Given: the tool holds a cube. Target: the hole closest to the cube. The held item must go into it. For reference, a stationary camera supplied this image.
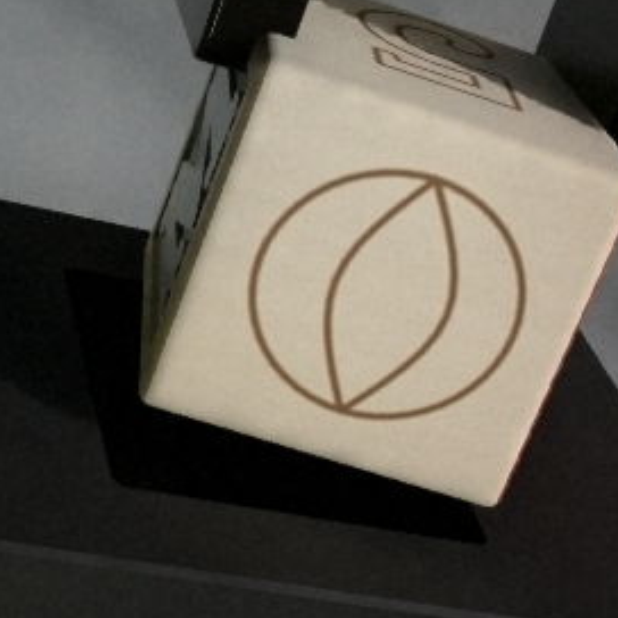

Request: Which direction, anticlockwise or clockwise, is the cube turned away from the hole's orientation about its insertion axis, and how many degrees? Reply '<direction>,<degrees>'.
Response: clockwise,12.1

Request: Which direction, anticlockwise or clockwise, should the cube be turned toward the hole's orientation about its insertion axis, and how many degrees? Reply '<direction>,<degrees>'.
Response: anticlockwise,12.1

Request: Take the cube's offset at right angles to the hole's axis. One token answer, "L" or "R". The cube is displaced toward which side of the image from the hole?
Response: R

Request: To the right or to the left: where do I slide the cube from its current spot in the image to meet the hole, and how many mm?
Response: To the left, 2.5 mm

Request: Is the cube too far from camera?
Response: Yes

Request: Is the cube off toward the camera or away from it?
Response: away

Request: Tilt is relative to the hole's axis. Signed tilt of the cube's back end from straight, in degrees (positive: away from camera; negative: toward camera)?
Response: +4.4°

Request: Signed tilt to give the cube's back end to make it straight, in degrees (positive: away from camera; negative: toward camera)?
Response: -4.4°
